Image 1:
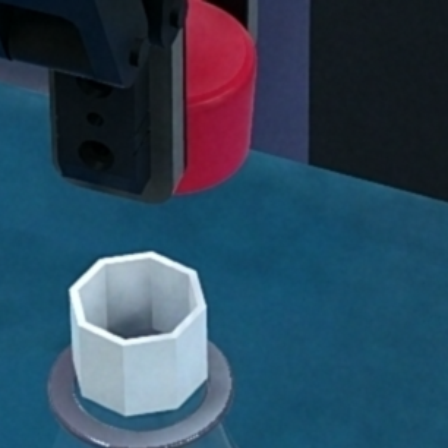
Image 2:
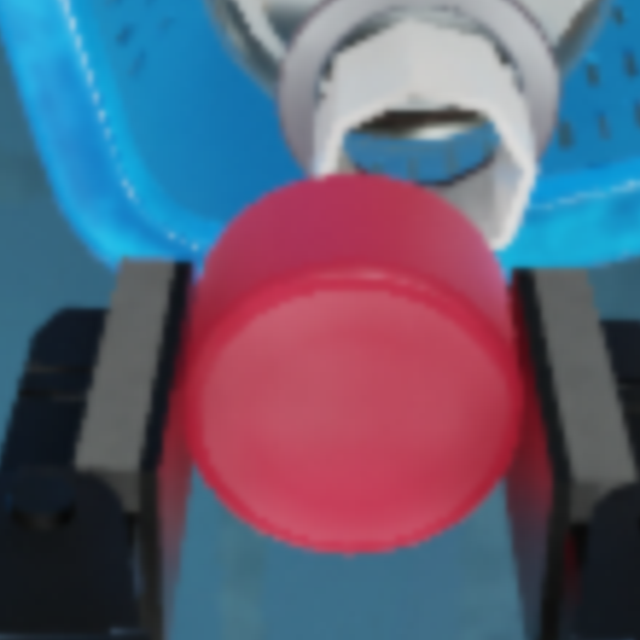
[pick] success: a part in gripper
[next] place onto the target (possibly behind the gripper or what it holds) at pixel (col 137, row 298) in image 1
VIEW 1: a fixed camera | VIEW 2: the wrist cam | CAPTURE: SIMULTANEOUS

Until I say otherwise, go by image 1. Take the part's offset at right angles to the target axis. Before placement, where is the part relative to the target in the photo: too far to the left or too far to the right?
It's too far to the right.
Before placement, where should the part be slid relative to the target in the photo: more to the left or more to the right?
It should be slid more to the left.
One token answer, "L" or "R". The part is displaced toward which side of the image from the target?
R
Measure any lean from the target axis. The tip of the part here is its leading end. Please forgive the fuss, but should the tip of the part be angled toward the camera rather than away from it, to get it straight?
Yes
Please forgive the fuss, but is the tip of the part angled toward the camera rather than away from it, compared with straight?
No
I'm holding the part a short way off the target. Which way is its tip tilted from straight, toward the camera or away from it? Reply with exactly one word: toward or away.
away
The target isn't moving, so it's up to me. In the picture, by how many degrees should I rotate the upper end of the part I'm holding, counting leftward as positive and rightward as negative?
4°
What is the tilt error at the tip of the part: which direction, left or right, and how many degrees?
Left, 4°
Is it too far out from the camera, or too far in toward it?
Too far out from the camera, 7 mm.
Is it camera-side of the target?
No.
